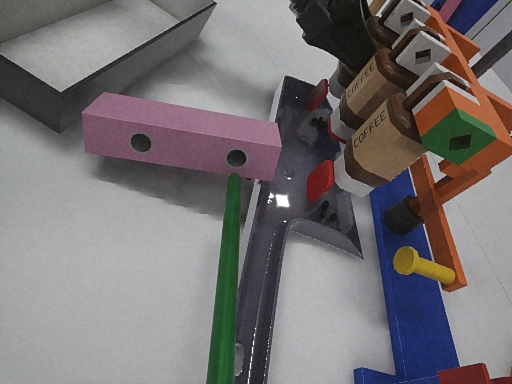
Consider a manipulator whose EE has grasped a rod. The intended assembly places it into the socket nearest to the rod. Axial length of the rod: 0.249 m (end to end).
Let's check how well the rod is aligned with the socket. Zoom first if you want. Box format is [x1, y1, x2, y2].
[190, 140, 290, 240]
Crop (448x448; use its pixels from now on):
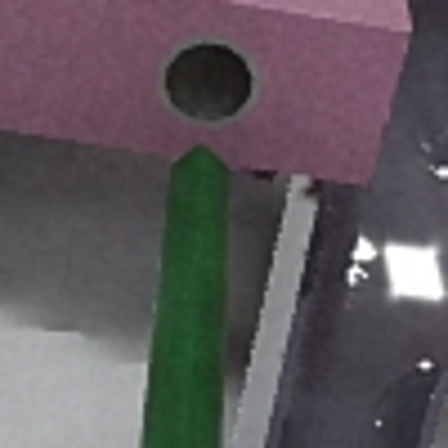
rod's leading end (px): (201, 152)
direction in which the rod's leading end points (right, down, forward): [-0.02, -0.55, 0.84]
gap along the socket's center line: 16 mm
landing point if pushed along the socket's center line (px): (204, 99)
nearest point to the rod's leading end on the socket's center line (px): (206, 135)
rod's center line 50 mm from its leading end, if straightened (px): (191, 368)
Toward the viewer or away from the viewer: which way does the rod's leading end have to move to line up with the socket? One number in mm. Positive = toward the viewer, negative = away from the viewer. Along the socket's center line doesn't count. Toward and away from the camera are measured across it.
3
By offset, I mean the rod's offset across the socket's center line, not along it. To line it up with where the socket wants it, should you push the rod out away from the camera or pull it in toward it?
Pull in
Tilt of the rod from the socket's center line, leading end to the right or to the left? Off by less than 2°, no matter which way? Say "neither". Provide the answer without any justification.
neither
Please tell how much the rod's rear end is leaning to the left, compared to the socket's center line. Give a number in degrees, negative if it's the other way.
1
